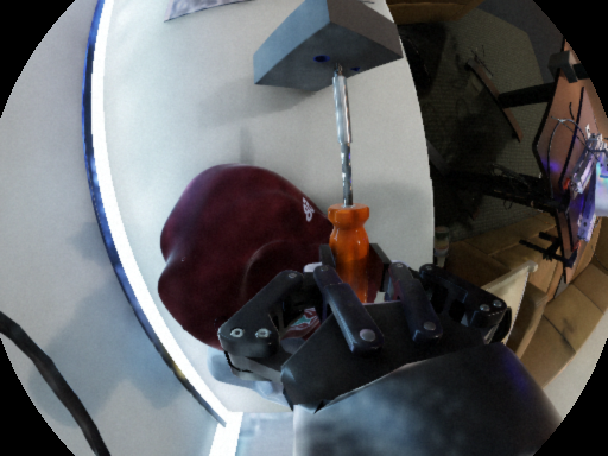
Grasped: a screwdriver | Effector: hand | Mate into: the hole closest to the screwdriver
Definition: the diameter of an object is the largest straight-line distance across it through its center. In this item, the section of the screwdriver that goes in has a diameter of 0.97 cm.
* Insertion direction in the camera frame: [-0.07, -0.96, -0.27]
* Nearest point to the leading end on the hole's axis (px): (322, 67)

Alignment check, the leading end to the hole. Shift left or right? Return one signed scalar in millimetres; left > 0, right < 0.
+10.7

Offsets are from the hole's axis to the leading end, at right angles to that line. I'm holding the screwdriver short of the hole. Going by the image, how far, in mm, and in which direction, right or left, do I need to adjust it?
10.7 mm, left
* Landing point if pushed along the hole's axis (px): (336, 54)
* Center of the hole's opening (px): (321, 58)
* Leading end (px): (337, 63)

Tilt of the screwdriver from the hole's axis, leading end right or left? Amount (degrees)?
0°

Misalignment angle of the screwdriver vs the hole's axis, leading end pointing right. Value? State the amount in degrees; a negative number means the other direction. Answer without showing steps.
0
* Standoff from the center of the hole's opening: 7.3 mm
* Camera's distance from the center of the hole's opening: 17.9 cm
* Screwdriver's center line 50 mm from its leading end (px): (344, 128)
